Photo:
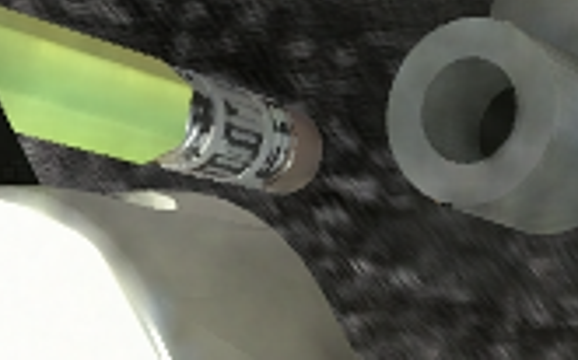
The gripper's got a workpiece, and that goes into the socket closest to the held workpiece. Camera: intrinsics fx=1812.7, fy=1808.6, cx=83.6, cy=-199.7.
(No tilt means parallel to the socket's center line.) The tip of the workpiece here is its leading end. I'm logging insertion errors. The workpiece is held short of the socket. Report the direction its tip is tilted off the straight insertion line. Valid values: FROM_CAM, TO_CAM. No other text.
FROM_CAM

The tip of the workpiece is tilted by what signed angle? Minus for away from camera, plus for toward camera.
-5°

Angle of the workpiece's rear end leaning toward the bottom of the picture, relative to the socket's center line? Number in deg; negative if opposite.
1
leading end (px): [288, 151]
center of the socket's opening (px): [468, 109]
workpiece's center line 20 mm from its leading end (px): [145, 109]
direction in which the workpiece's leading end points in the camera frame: [0.60, 0.30, 0.74]
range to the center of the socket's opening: 16.9 cm
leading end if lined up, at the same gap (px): [318, 47]
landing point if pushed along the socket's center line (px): [442, 203]
